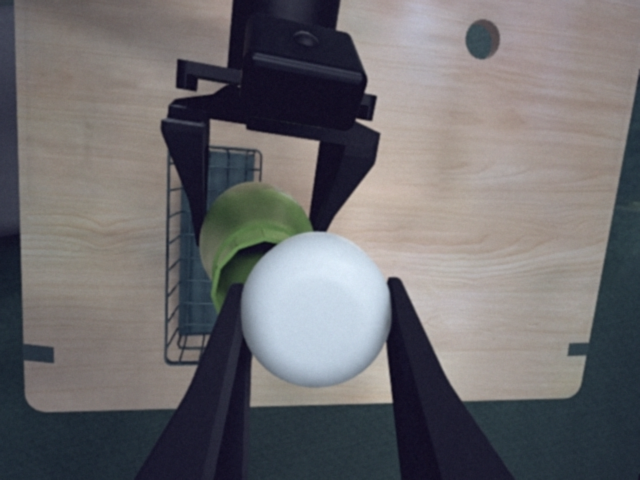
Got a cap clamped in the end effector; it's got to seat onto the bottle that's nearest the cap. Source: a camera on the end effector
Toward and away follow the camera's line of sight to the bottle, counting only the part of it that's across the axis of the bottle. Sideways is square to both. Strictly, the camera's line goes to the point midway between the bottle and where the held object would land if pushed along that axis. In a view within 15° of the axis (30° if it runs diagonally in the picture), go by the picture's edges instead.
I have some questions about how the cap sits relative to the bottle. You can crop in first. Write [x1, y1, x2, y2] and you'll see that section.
[180, 140, 510, 470]
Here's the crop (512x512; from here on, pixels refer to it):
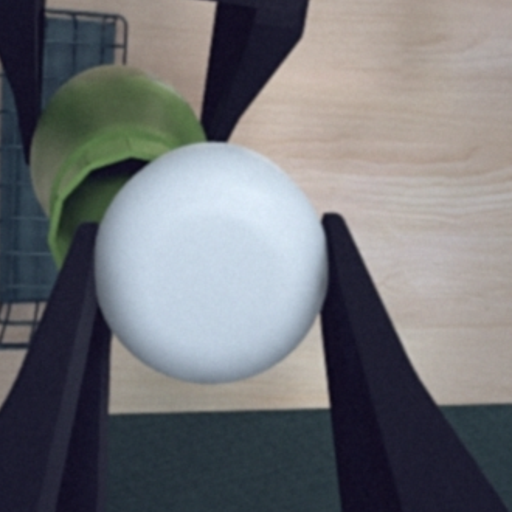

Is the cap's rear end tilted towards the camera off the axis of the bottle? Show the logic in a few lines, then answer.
If it were straight, the cap would be seen about 20° from end-on
It's seen about 12° from end-on
Its rear end leans 20 - 12 = 8° towards the camera, so its leading end points away from the camera
So: yes

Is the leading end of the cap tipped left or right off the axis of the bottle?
right

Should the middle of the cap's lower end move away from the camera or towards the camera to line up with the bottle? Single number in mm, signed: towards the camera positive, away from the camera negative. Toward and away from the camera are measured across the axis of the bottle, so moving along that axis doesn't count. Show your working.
Leading end at (212, 243), bottle at (135, 234)
Gap along the axis ≈ 8.9 mm
Pushed straight on, it lands at (205, 231)
Its miss has a component of 24.7 px away from the camera
Scale that way ≈ 4.27 px/mm
Offset = 24.7 / 4.27 = 5.8 mm
So: +5.8

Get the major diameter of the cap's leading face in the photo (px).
203

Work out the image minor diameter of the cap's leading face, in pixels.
199

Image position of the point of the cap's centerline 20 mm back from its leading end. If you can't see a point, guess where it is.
(212, 267)

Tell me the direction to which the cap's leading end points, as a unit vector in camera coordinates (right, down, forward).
[-0.01, -0.08, 1.00]

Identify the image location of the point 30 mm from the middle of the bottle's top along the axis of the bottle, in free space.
(145, 281)

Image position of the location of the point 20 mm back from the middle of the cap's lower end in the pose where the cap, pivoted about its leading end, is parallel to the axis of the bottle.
(231, 275)
